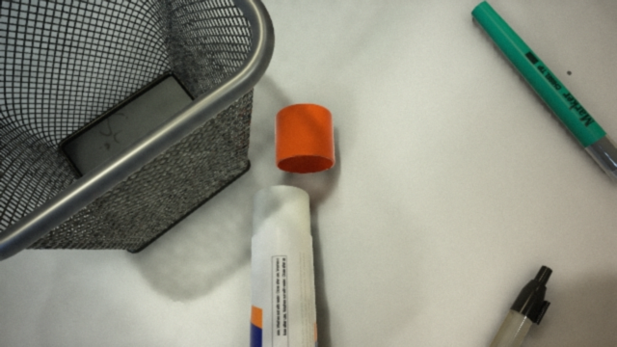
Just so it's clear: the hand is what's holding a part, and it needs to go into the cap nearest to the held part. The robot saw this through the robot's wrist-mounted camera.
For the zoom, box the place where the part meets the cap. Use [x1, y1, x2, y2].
[140, 87, 400, 347]
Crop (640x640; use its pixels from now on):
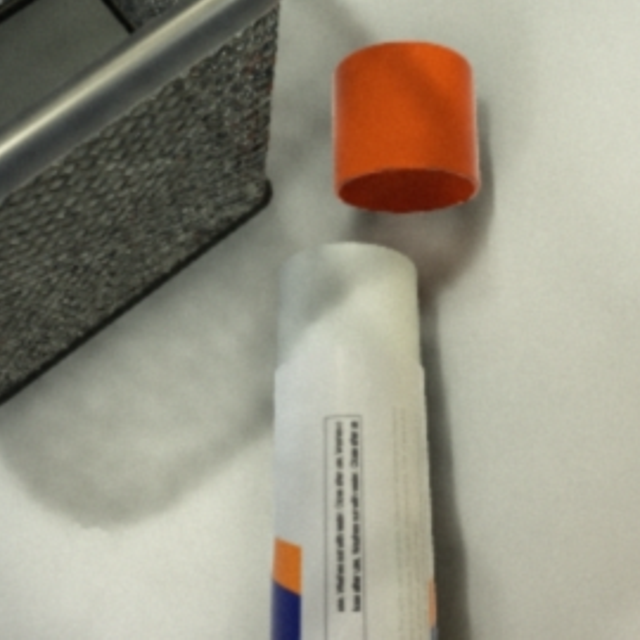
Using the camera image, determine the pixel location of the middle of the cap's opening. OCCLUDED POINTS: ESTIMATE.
[407, 191]
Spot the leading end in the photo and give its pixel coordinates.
[348, 274]
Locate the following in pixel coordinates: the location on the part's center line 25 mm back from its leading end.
[349, 406]
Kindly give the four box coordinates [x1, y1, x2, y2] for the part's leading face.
[279, 242, 416, 303]
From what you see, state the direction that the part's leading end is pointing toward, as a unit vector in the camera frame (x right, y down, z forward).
[-0.04, -0.87, 0.49]
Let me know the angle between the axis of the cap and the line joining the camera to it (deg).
72 degrees
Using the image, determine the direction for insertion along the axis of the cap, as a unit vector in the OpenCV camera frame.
[-0.03, -0.95, 0.30]
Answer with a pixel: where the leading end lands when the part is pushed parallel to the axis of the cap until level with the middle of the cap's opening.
[346, 191]
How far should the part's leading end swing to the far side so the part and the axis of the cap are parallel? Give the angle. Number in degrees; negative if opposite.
-12
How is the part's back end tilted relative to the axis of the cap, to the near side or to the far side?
Near side
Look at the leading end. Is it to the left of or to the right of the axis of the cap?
Left
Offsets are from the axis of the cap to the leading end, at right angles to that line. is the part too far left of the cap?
yes
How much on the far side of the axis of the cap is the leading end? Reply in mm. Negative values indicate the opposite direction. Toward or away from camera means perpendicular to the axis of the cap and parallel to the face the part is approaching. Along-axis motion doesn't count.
-1.1
